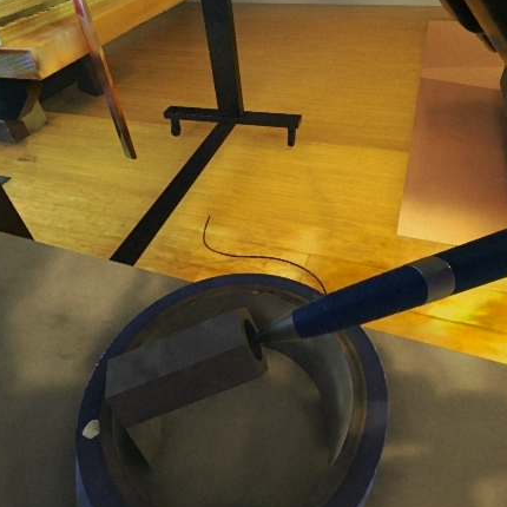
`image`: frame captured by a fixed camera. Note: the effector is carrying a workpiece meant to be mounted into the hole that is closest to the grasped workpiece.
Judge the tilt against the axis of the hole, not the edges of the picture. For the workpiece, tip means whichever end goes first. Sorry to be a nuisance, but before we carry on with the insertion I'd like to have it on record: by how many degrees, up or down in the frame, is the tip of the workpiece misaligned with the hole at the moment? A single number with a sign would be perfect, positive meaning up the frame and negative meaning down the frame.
+2°

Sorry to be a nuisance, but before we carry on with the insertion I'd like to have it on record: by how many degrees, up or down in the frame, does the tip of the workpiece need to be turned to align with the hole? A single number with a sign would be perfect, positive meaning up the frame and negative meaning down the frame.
-2°

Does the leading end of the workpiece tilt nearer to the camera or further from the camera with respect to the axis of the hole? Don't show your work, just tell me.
Further

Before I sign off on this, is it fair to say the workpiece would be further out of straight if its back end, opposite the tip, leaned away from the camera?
No
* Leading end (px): [257, 338]
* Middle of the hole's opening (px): [253, 339]
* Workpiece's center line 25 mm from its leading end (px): [335, 311]
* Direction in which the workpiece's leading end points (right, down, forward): [-0.86, 0.39, 0.34]

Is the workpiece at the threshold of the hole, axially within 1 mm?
Yes
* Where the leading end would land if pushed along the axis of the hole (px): [255, 339]
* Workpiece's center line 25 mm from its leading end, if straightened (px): [337, 307]
